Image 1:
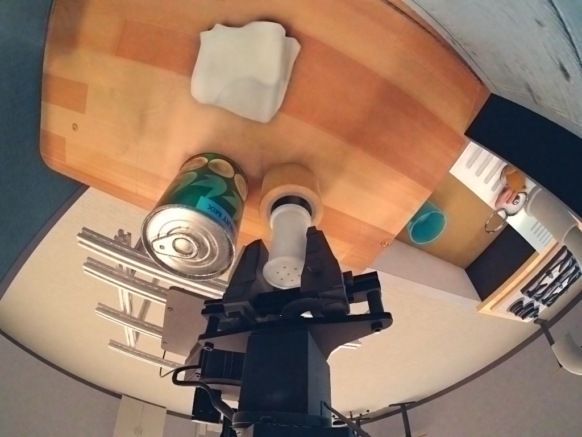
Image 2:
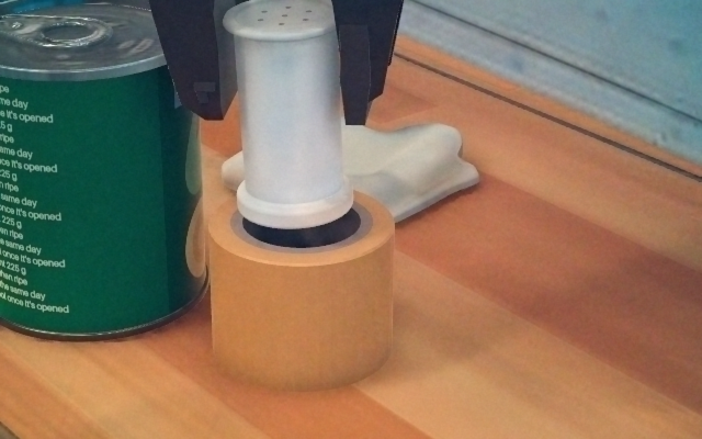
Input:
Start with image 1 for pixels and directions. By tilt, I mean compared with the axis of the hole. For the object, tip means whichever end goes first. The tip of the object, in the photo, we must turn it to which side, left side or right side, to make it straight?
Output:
left

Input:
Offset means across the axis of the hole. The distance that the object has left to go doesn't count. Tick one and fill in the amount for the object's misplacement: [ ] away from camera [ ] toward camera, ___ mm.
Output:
Away from camera, 2 mm
